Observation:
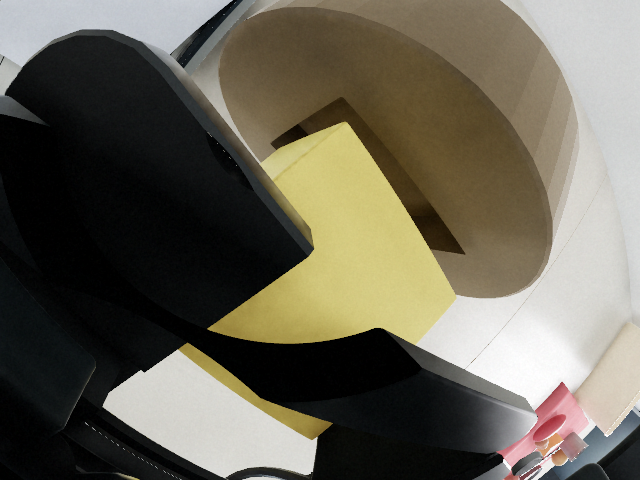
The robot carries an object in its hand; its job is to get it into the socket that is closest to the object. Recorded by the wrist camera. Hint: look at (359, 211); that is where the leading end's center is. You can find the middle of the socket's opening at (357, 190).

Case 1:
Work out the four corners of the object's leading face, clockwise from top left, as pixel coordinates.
(280, 146), (347, 119), (459, 297), (364, 255)
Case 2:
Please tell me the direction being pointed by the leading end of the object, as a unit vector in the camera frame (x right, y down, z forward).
[0.72, -0.68, 0.16]
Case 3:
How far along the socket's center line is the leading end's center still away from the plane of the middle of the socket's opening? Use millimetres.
6.8 mm
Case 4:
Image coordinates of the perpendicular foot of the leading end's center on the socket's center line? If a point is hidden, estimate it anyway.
(346, 204)
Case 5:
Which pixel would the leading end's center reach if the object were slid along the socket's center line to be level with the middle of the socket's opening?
(371, 196)
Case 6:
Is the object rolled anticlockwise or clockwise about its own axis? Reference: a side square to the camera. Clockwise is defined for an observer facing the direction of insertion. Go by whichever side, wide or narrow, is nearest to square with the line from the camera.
Clockwise
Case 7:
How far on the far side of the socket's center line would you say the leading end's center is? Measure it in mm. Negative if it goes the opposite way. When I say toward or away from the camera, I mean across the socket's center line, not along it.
-3.0
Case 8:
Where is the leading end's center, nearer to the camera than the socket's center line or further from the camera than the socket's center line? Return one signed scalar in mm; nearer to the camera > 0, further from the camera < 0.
3.0
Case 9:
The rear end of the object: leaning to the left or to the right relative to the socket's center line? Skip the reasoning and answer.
Left
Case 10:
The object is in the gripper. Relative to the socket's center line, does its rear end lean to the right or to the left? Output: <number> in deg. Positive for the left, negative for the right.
9
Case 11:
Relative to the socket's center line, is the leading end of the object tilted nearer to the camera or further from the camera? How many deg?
Nearer, 3°
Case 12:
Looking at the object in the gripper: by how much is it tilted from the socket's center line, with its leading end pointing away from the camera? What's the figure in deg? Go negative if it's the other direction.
-3
